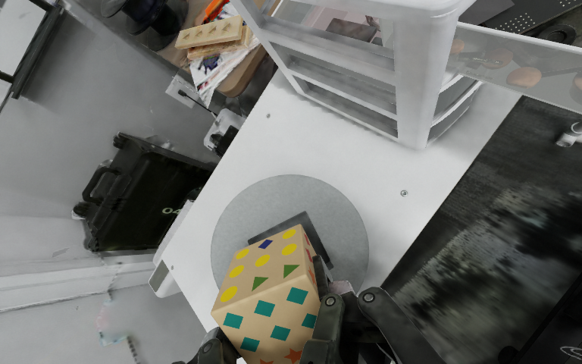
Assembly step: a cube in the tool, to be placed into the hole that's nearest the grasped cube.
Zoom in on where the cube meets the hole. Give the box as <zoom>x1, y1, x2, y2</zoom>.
<zoom>170, 140, 380, 350</zoom>
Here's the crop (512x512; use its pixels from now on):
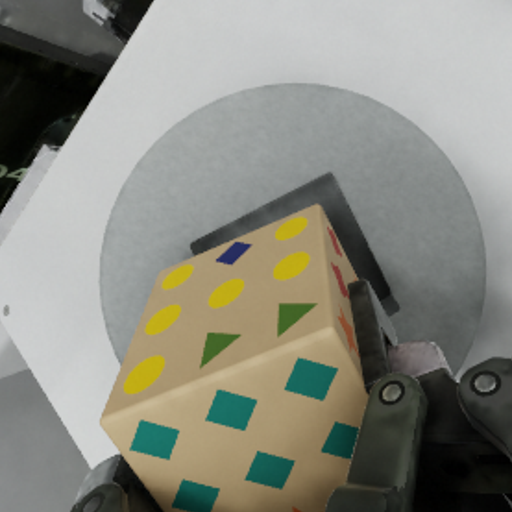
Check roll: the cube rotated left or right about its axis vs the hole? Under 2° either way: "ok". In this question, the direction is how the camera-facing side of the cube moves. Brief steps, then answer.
Across its leading end, its midline runs from [200, 336] to [356, 273]
Matched to the hole, that would run from [200, 338] to [355, 271]
So it's rolled about 1° right
=> ok
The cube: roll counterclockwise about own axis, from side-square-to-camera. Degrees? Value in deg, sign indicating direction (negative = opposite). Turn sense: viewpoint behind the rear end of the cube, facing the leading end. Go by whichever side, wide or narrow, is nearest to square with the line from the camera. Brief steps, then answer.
Across its leading end, its midline runs from [200, 336] to [356, 273]
Square to the camera, that would run from [189, 302] to [362, 308]
So it's rolled about 28° counterclockwise
=> 28
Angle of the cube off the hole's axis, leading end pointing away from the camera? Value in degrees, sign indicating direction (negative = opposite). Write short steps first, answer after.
If it were straight, the cube would be seen about 23° from end-on
It's seen about 37° from end-on
Its rear end leans 37 - 23 = 14° farther from the camera, so its leading end points closer to the camera
=> -14
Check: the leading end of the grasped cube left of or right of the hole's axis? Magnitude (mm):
7.6 mm left
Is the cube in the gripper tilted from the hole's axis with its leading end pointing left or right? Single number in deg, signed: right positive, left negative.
3
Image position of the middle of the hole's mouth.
[296, 277]
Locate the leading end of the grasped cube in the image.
[276, 305]
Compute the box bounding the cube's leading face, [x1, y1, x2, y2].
[157, 200, 389, 398]
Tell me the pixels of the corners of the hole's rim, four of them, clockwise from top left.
[188, 244], [331, 170], [401, 310], [261, 383]
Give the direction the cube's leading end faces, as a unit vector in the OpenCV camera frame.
[-0.01, -0.28, 0.96]
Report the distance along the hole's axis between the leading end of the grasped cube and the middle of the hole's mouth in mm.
25.8 mm
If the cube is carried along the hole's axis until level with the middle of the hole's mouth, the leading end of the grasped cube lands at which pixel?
[275, 277]
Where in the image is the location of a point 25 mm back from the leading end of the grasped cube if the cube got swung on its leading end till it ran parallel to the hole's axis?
[277, 341]
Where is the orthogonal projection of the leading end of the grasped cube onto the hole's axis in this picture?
[299, 305]
